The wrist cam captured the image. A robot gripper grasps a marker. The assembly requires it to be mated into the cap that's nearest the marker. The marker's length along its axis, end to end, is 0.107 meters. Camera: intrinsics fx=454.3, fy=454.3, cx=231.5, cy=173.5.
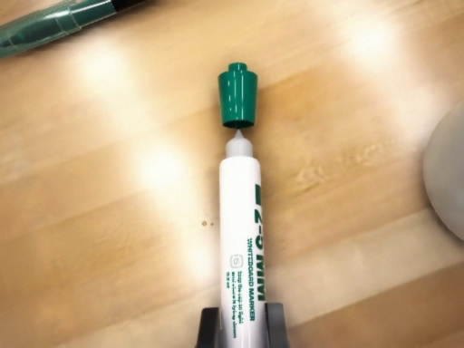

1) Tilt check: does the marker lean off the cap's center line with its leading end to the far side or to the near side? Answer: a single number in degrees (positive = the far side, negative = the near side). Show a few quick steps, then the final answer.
If it were straight, the marker would be seen about 76° from end-on
It's seen about 67° from end-on
Its back end leans 76 - 67 = 9° to the near side, so its leading end points to the far side
Answer: 9
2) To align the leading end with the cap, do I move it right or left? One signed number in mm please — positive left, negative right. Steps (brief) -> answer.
Leading end at x=238, y=130, cap at x=238, y=124
Gap along the axis ≈ 2.1 mm
Pushed straight in, it lands at x=238, y=125
Its miss has a component of 0.1 px right
Scale that way ≈ 2.25 px/mm
Offset = 0.1 / 2.25 = 0.0 mm
Answer: 0.0
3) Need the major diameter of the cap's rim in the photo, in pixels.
31 px
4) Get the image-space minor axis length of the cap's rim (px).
8 px
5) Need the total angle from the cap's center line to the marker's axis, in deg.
9°
